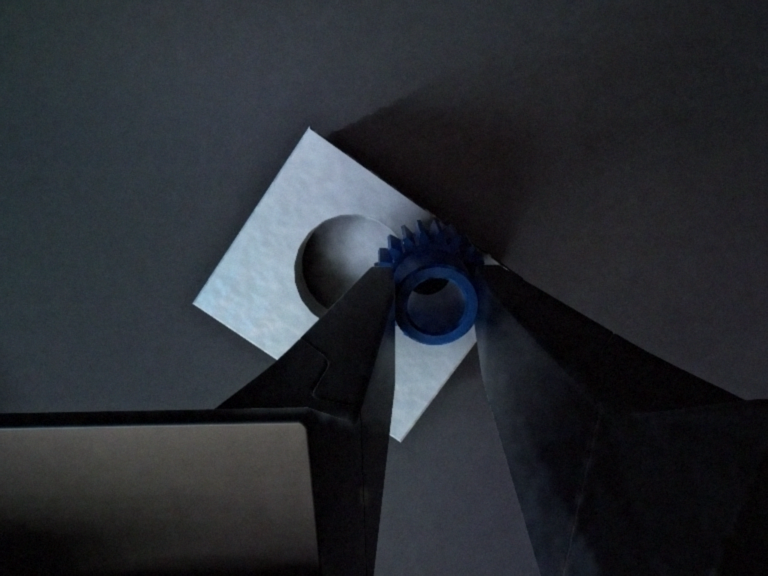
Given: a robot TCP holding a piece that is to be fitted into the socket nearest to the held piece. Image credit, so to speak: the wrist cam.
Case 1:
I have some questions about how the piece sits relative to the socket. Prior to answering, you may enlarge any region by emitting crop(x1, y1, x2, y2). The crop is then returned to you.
crop(250, 80, 640, 470)
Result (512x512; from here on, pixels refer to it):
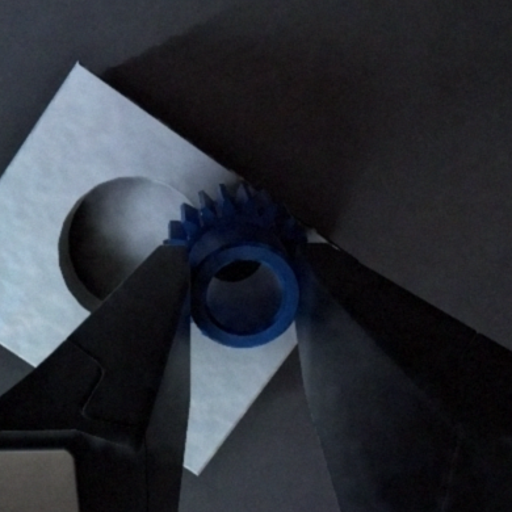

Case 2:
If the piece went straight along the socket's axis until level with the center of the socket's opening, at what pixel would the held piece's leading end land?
(230, 248)

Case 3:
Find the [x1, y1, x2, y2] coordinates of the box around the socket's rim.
[58, 176, 209, 326]

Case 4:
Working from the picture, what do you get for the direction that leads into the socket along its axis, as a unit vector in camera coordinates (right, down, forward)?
[0.00, -0.16, 0.99]

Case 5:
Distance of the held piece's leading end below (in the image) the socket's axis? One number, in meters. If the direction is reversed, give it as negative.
-0.0007

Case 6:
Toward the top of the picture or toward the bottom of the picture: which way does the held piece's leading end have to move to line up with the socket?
Down

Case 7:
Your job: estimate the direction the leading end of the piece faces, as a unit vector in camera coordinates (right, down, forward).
[-0.01, -0.33, 0.94]

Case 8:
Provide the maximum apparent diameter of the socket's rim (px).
152 px

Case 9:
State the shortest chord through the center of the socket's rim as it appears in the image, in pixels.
149 px

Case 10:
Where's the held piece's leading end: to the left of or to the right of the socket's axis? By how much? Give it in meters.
Right, 0.0159 m

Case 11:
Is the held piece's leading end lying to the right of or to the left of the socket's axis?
Right

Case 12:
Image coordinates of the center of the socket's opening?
(133, 252)

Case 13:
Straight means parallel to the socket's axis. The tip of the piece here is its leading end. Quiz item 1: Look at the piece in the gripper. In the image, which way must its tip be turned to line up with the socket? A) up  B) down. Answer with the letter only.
B

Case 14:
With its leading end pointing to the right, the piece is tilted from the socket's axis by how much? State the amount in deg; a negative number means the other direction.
-1

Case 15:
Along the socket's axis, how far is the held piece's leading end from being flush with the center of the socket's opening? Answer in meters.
Hard to tell from nearly end-on: roughly 0.0000 to 0.0120 m. A look from the side would help.

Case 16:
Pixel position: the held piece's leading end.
(232, 251)

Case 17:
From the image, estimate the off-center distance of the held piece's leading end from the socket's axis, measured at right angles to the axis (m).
0.0160 m
